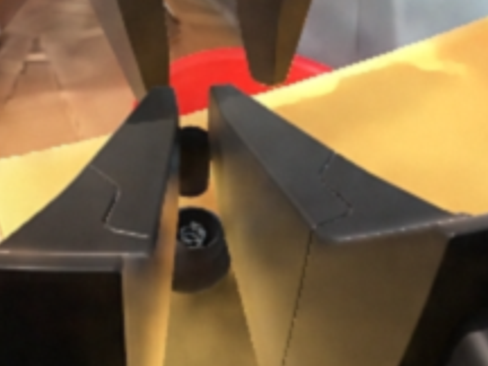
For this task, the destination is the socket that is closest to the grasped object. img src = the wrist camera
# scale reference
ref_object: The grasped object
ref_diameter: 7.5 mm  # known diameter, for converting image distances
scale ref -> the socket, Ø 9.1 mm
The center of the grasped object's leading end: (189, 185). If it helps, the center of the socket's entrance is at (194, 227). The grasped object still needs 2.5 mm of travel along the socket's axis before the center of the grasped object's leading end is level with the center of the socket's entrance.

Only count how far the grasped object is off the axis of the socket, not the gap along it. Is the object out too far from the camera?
Yes

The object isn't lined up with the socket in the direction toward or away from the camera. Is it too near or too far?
Too far

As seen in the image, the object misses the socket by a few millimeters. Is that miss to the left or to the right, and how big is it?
To the left, 2.5 mm

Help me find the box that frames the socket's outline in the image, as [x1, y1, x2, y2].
[170, 209, 218, 246]

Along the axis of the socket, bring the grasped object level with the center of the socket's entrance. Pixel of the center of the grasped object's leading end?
(188, 193)
